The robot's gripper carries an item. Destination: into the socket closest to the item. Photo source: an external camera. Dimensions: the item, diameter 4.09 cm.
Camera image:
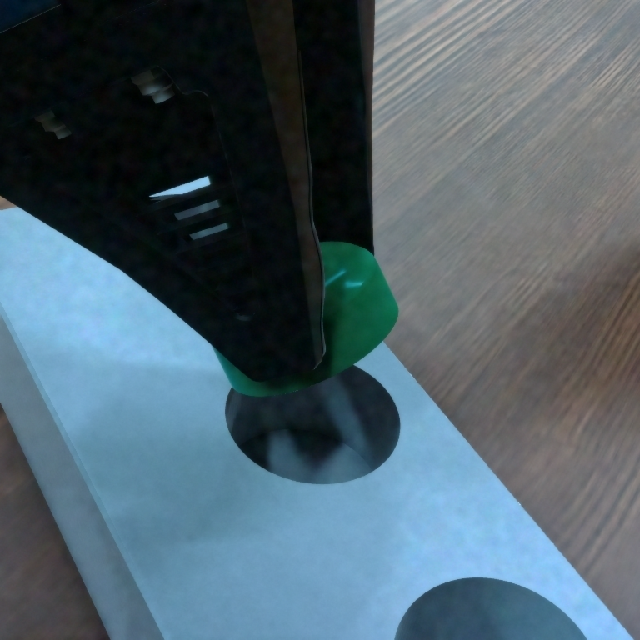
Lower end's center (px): (313, 342)
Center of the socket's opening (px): (313, 414)
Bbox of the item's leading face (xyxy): [229, 292, 399, 398]
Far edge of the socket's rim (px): (323, 355)
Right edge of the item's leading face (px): (399, 312)
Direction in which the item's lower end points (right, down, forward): [0.40, 0.83, 0.39]
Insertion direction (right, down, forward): [-0.13, 0.74, 0.66]
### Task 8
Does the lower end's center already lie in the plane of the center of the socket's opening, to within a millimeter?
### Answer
No
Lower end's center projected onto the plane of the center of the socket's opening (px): (301, 413)
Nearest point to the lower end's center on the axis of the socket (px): (326, 344)
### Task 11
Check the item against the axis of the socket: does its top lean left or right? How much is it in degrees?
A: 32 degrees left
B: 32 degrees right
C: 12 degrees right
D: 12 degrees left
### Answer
A
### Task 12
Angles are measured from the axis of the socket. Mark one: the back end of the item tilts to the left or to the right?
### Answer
left
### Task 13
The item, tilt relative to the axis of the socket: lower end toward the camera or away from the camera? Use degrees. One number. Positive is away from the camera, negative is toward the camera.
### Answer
-14
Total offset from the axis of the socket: 3 mm
